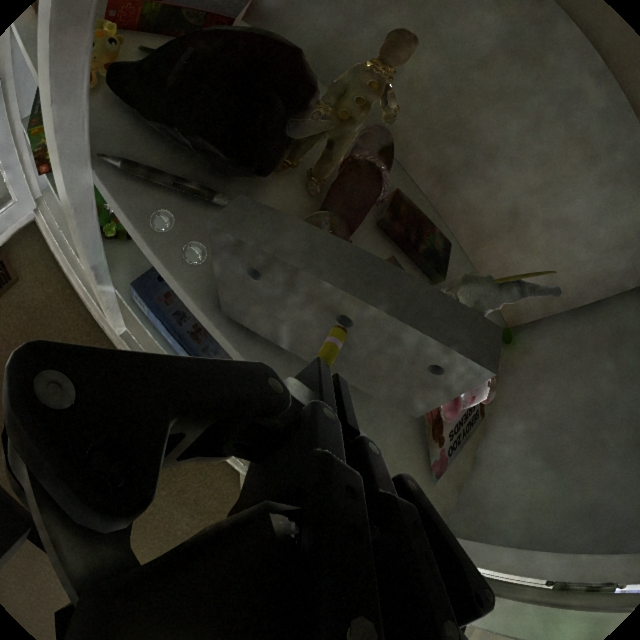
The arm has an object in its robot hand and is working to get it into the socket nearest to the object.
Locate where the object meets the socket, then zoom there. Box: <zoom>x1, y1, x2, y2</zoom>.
<zoom>280, 290, 380, 390</zoom>
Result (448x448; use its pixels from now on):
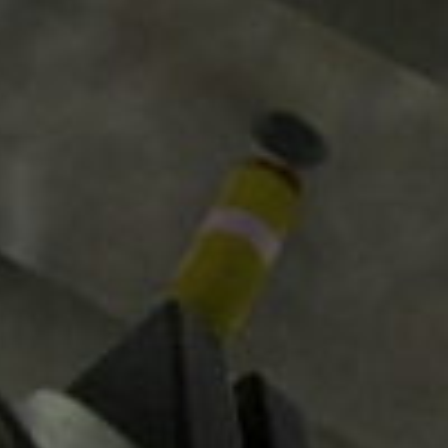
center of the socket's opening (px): (288, 139)
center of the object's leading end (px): (270, 179)
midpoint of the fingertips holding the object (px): (155, 428)
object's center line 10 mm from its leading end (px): (235, 247)
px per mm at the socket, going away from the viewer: 5.0
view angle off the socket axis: 56°
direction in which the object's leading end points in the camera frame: [0.41, -0.68, 0.61]
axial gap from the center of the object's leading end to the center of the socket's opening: 6 mm
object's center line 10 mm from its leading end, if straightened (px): (231, 250)
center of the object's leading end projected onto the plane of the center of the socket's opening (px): (291, 141)
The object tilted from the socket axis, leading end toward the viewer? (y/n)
no
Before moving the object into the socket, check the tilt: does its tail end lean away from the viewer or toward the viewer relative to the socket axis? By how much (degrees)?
6° toward
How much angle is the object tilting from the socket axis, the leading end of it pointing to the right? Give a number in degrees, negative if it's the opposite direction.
-1
